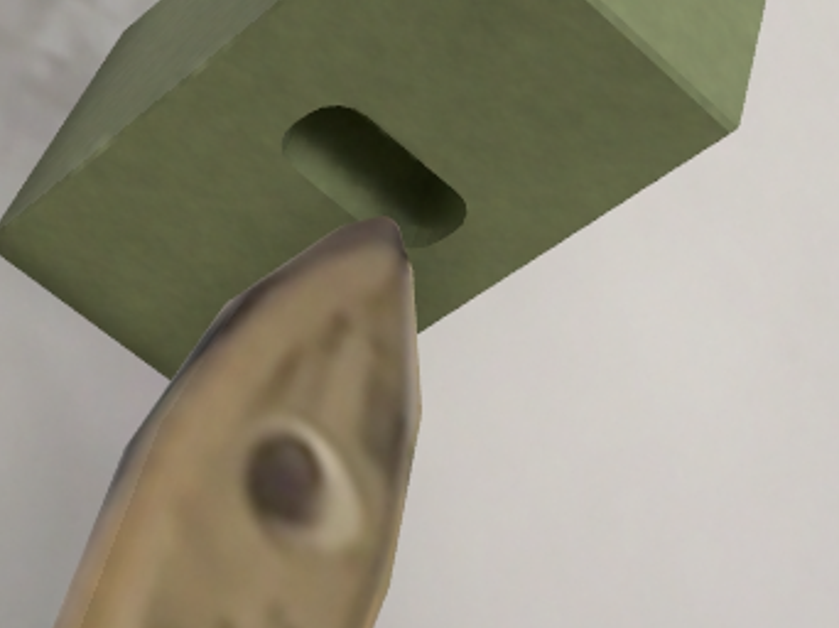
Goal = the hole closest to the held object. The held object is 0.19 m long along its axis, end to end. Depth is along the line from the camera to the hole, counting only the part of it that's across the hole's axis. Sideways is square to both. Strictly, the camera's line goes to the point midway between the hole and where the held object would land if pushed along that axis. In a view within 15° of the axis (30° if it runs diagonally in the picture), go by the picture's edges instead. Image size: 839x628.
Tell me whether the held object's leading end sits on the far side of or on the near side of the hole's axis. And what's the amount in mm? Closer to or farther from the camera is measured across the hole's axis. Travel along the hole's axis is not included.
5.2 mm to the near side
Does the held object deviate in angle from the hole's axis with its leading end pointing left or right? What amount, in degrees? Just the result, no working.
1 degree left
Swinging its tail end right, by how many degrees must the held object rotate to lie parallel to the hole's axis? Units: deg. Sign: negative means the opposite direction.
-1
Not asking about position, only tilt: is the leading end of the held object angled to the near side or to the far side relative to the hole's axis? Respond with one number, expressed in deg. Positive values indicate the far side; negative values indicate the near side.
+3
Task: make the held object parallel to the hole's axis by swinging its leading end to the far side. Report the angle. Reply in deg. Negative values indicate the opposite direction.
-3
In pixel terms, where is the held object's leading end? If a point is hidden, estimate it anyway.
(377, 229)
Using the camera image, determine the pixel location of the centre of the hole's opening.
(374, 179)
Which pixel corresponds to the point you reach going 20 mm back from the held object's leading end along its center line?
(317, 386)
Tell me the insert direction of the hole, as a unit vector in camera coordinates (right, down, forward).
[0.14, -0.61, 0.78]
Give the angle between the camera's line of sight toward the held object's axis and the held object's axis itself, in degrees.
43
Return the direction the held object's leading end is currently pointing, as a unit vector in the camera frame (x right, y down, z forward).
[0.10, -0.58, 0.81]
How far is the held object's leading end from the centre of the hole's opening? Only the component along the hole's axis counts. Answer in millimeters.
11.0 mm
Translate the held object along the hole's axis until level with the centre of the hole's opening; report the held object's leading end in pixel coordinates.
(410, 151)
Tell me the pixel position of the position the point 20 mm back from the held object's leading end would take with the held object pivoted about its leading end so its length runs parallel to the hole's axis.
(309, 393)
